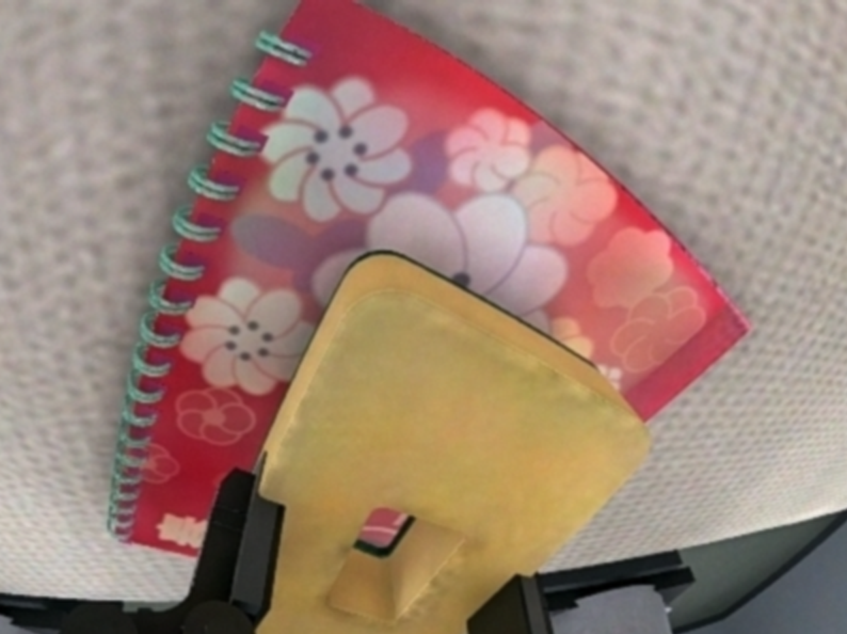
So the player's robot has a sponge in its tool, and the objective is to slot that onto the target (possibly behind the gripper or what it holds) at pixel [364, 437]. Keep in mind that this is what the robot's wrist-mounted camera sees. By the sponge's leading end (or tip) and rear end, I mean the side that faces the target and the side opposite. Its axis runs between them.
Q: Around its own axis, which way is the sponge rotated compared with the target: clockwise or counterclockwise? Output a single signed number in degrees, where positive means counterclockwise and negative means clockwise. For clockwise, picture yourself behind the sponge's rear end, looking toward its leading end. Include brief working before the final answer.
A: Across its leading end, its midline runs from (263, 440) to (491, 520)
Matched to the target, that would run from (265, 437) to (489, 522)
So it's rolled about 2° counterclockwise
So: 2
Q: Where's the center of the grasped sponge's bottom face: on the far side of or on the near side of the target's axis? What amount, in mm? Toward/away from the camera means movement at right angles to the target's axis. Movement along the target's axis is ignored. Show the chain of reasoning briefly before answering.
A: Leading end at (387, 485), target at (364, 437)
Gap along the axis ≈ 26.4 mm
Pushed straight on, it lands at (379, 415)
Its miss has a component of 20.0 px to the near side
Scale that way ≈ 2.18 px/mm
Offset = 20.0 / 2.18 = 9.2 mm
So: 9.2 mm to the near side
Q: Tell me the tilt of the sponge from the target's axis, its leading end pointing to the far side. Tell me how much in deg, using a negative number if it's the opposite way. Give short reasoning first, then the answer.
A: Leading end at (387, 485)
20 mm back along its center line: (394, 540)
If it were straight, that would be at (396, 550)
The difference has a component of 8.5 px to the near side
At about 1.96 px/mm, that's 8.5 / 1.96 = 4.3 mm
Its rear end leans asin(4.3 / 20) = 12° that way, so its leading end points to the far side
So: 12
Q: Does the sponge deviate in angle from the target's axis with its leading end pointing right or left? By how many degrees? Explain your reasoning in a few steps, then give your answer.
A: Leading end at (387, 485)
20 mm back along its center line: (394, 540)
If it were straight, that would be at (396, 550)
The difference has a component of 1.7 px left
At about 4.12 px/mm, that's 1.7 / 4.12 = 0.4 mm
Its rear end leans asin(0.4 / 20) = 1° that way, so its leading end points right
So: 1° right
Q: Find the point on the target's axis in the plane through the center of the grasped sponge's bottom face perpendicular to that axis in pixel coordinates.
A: (370, 505)
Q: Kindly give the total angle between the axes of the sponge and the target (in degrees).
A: 13
